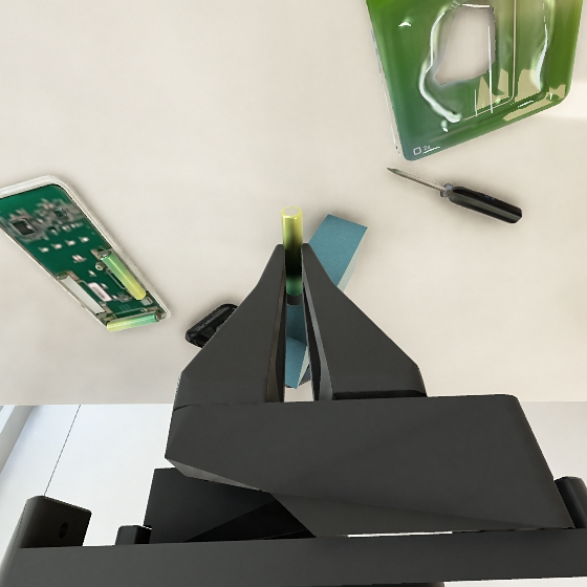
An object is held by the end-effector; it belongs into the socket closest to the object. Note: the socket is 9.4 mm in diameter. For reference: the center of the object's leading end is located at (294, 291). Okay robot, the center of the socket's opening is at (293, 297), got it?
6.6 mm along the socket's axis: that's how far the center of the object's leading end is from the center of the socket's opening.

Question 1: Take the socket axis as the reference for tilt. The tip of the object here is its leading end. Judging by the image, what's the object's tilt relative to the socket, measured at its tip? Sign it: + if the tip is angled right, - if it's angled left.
8°

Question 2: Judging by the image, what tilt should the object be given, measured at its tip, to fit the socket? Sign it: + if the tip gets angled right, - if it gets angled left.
-8°

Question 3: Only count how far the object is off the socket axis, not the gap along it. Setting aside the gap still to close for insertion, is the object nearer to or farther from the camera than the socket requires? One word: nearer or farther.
nearer

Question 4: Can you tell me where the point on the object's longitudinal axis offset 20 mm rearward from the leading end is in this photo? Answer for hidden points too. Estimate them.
(293, 256)

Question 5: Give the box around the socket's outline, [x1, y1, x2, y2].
[282, 290, 303, 305]

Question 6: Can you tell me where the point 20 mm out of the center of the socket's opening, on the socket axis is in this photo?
(298, 265)

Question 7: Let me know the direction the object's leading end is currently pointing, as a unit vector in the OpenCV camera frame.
[0.03, 0.72, 0.70]

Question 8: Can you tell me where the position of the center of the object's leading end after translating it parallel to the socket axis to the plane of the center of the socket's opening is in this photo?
(292, 301)

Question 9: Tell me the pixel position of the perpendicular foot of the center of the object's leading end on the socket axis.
(294, 287)

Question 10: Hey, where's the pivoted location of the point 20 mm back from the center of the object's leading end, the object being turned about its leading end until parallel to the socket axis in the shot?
(300, 257)
